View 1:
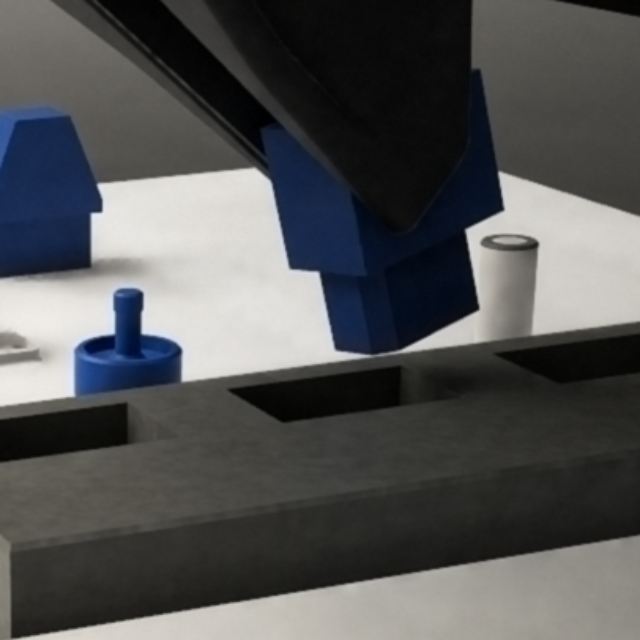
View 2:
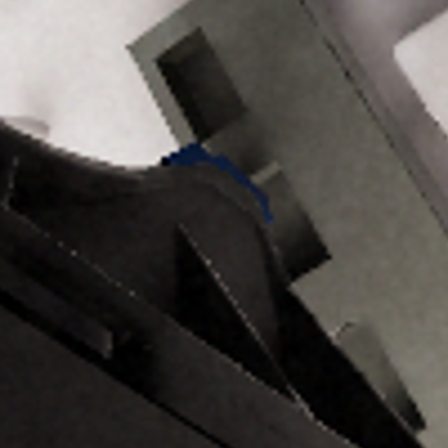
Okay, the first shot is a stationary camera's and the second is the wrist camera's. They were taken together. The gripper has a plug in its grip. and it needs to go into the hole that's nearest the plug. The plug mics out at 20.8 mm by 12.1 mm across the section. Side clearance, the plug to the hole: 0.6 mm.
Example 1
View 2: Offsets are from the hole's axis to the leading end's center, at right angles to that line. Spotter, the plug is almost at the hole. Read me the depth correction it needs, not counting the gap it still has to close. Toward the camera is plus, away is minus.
+6.6 mm
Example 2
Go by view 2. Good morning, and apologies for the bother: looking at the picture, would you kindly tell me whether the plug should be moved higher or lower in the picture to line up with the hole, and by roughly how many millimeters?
Lower, by 7.4 mm
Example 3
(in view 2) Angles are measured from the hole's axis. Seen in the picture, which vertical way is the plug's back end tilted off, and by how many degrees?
Down, 13°
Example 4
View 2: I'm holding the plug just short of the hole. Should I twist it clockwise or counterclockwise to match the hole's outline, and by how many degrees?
Clockwise, 14 degrees.
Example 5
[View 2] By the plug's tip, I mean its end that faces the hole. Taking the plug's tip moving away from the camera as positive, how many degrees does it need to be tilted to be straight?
-2°
